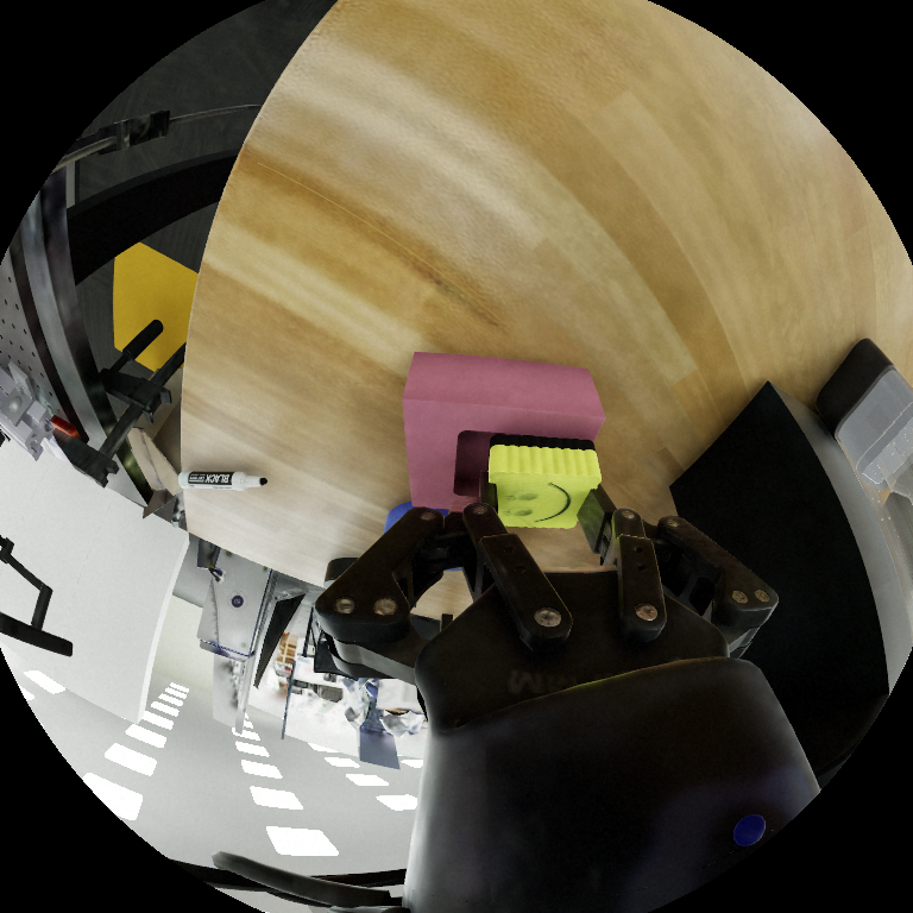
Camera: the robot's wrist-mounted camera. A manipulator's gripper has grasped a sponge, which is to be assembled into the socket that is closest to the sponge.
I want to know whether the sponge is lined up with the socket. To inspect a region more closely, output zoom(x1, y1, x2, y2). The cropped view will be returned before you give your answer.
zoom(460, 250, 780, 570)
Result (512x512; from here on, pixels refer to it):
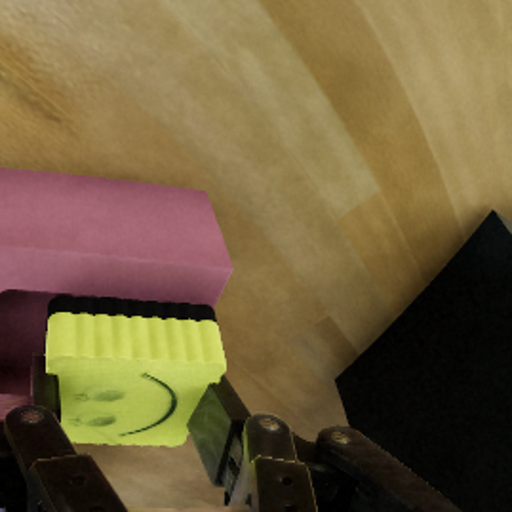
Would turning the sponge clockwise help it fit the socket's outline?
Yes.
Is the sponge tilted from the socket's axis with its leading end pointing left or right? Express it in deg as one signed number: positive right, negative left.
1
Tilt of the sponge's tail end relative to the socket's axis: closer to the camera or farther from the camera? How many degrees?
0°
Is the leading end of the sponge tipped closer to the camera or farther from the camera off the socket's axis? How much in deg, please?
0°
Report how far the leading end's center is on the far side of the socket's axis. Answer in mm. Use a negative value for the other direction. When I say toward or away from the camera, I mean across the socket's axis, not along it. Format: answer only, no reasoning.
-1.4
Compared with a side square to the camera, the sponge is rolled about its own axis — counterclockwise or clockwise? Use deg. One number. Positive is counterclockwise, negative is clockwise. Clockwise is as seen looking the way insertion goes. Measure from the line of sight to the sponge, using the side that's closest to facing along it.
-12
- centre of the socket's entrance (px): (77, 353)
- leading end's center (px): (121, 350)
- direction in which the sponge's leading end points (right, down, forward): [0.08, -0.78, 0.62]
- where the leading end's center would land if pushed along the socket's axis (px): (121, 347)
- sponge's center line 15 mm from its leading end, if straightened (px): (125, 389)
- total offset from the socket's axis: 14.6 mm
